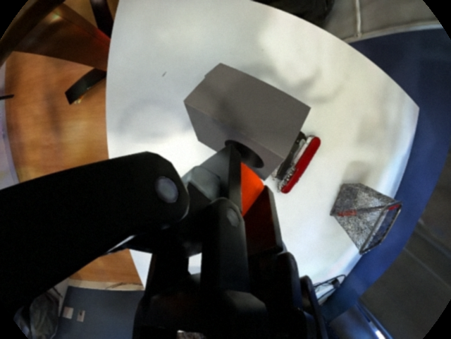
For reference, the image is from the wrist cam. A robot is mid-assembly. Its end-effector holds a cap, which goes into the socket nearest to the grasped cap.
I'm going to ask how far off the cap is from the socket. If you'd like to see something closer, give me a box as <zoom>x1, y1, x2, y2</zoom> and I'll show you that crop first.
<zoom>190, 110, 320, 240</zoom>
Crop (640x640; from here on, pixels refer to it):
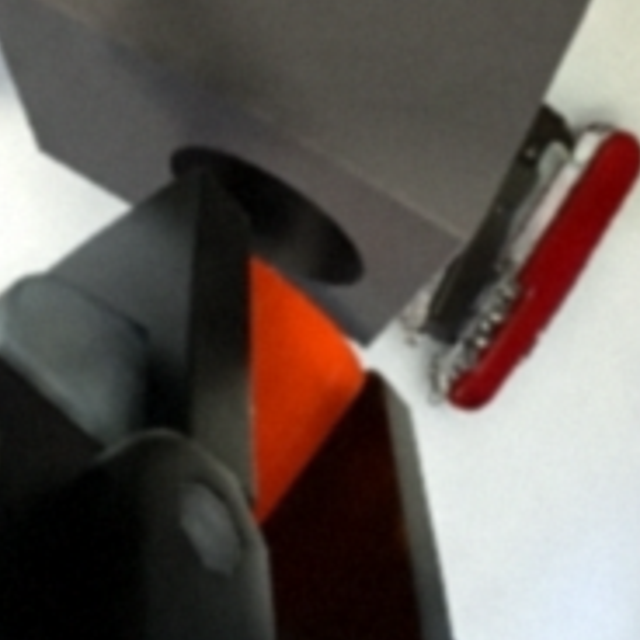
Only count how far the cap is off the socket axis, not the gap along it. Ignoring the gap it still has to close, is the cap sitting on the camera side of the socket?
Yes
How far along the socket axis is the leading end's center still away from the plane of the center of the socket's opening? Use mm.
13.5 mm
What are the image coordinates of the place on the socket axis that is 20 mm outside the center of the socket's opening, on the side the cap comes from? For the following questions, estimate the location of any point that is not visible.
(176, 353)
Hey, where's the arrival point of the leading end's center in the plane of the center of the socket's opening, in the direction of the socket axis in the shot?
(321, 209)
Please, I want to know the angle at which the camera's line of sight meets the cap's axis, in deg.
73.8°
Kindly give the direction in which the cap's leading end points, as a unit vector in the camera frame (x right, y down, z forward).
[0.61, -0.76, 0.24]
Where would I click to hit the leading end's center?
(258, 309)
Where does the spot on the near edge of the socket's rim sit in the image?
(285, 182)
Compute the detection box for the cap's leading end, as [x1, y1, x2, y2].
[156, 222, 365, 389]
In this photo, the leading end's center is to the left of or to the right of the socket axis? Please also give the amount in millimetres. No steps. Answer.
right, 4.9 mm
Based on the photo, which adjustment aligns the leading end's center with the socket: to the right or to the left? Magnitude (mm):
left, 4.9 mm
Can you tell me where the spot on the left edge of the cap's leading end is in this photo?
(156, 232)
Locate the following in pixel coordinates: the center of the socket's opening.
(264, 219)
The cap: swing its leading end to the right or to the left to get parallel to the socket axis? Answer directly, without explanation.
left
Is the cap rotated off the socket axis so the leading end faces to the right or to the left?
right
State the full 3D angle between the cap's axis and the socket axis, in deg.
5.1°
